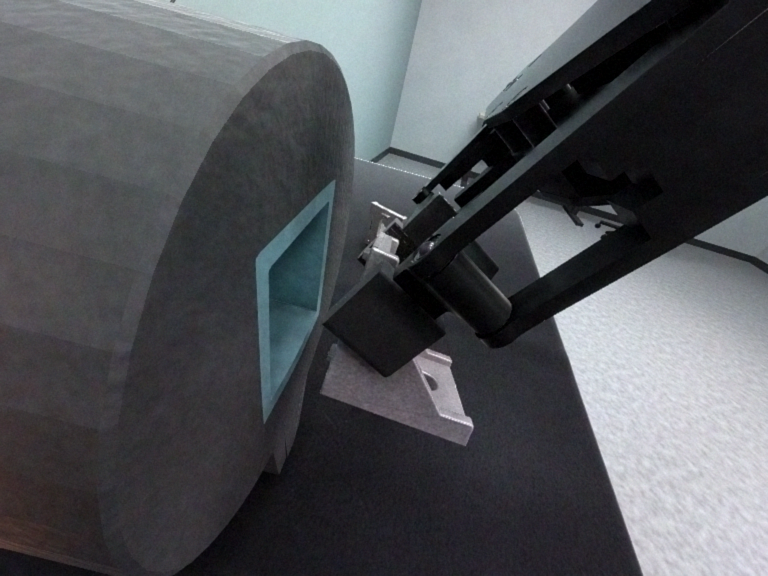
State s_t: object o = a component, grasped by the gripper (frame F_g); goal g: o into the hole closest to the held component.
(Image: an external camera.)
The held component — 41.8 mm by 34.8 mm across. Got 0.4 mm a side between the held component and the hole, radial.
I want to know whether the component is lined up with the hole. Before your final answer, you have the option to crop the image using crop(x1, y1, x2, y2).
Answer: crop(190, 190, 540, 540)
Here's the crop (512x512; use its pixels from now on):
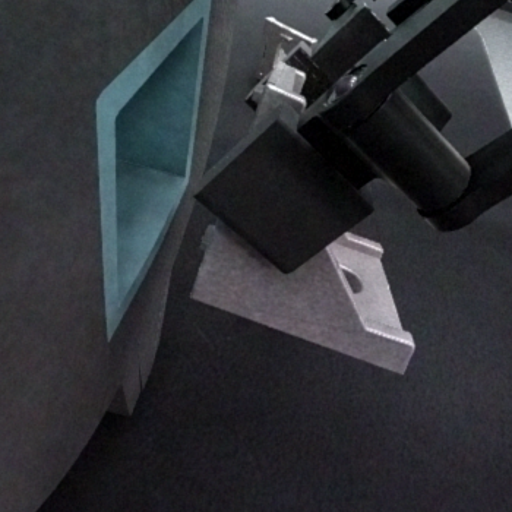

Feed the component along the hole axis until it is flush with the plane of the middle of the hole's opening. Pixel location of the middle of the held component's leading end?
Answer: x=173, y=152

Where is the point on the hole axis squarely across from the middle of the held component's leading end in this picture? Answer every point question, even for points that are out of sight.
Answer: x=221, y=177

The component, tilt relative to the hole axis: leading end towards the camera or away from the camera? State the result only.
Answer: towards

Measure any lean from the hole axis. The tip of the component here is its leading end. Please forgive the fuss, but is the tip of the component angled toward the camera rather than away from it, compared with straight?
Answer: Yes

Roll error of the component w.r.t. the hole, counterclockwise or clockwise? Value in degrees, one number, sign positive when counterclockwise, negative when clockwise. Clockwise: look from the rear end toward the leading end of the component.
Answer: -20

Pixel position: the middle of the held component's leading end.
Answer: x=227, y=167

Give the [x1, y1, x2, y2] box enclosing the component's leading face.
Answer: [197, 82, 258, 250]

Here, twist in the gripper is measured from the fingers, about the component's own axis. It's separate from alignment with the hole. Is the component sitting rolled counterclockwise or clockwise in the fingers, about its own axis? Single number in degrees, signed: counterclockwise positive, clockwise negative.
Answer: -9

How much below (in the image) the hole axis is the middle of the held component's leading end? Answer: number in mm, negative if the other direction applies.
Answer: -2

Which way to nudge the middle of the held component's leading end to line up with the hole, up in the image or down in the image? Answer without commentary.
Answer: down

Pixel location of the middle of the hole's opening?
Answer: x=162, y=161

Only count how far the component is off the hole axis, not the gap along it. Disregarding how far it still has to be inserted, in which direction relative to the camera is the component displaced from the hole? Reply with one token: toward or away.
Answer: away

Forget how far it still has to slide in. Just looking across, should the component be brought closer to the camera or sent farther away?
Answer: closer

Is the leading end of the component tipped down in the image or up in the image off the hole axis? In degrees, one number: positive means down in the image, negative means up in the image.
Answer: -5

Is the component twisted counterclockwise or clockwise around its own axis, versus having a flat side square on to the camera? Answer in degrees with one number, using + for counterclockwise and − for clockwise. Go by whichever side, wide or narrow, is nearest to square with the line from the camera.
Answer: 21

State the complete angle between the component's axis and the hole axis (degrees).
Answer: 6 deg
